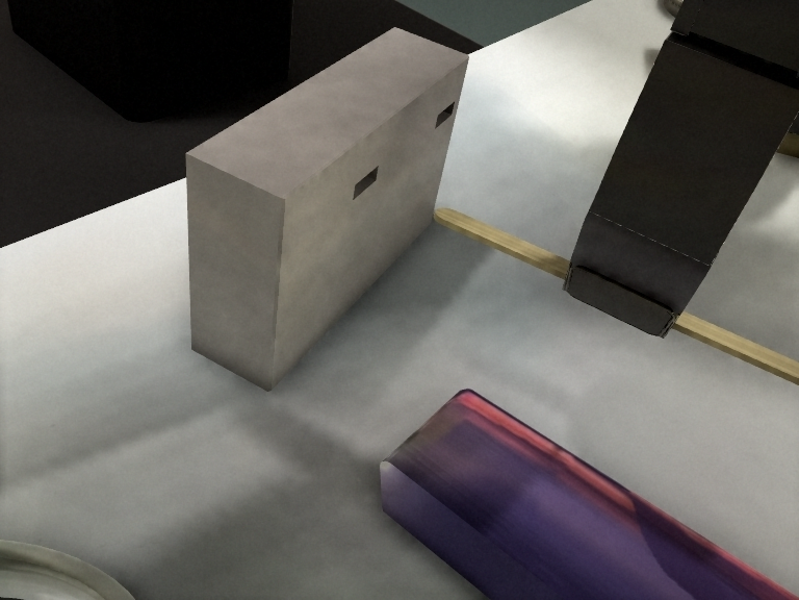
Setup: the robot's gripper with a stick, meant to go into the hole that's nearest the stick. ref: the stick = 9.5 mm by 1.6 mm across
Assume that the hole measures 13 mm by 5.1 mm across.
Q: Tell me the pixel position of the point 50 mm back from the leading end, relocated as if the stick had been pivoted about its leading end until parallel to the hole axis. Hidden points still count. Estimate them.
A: [607, 288]
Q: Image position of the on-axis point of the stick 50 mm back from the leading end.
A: [607, 288]
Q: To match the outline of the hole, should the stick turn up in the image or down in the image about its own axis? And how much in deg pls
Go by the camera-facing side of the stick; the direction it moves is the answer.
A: Down, 14°
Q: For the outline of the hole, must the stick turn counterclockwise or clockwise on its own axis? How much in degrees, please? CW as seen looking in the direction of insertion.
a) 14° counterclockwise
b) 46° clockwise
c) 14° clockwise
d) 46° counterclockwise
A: a
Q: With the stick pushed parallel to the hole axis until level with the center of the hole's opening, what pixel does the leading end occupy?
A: [368, 181]
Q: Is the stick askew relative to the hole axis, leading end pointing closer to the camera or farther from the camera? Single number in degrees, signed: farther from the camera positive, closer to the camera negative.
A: 1
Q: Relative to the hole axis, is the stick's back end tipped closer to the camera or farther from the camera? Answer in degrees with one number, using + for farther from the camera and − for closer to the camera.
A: -1
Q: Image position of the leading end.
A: [436, 211]
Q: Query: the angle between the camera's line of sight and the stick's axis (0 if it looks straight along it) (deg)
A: 74°
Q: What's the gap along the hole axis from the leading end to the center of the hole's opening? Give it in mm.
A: 21.7 mm
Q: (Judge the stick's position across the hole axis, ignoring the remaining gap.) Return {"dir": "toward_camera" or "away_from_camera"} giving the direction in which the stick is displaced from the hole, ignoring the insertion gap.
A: {"dir": "away_from_camera"}
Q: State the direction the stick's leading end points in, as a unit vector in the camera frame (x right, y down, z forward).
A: [-0.86, -0.42, 0.28]
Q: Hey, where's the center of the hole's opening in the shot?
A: [365, 182]
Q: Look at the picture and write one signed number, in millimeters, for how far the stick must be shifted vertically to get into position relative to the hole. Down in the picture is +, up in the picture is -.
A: +0.6 mm
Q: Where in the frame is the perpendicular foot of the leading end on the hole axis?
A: [434, 213]
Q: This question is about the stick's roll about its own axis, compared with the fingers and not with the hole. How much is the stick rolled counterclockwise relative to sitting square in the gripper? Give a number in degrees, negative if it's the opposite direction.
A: -14
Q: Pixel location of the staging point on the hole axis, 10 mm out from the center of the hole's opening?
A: [396, 196]
